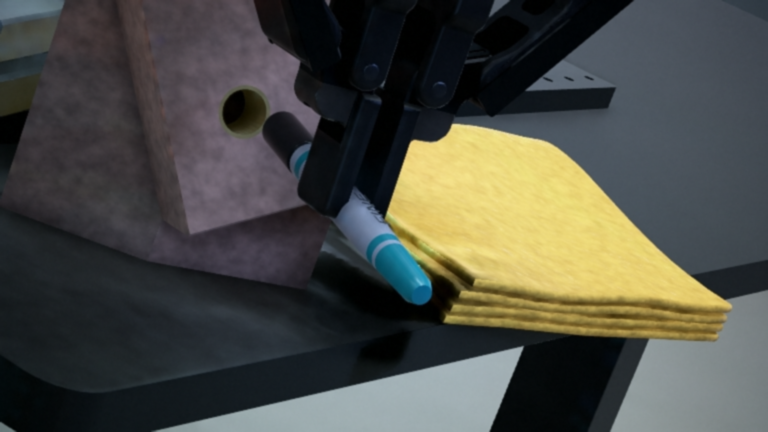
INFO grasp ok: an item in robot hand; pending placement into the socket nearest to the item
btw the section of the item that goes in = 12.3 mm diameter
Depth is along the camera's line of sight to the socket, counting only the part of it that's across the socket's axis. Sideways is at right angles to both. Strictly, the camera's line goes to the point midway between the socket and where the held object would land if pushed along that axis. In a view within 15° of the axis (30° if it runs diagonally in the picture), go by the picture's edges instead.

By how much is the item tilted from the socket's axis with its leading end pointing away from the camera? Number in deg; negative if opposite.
-9
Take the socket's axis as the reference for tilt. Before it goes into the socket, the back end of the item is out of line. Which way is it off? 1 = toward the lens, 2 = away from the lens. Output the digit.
2
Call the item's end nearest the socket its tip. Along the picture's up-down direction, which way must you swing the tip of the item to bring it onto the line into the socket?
Downward
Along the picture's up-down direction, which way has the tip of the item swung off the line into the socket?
Upward
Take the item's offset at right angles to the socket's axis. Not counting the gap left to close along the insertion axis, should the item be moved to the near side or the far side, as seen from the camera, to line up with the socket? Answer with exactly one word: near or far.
near
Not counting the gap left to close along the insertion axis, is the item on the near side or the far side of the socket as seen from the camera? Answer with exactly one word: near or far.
far
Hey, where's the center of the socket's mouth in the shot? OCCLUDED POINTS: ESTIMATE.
(244, 112)
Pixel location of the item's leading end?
(279, 127)
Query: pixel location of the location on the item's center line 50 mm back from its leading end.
(336, 195)
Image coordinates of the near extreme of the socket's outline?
(224, 103)
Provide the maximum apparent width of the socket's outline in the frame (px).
46 px
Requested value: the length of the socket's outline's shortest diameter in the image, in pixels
43 px
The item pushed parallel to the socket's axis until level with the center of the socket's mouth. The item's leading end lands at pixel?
(257, 117)
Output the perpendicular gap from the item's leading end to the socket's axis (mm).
4.8 mm
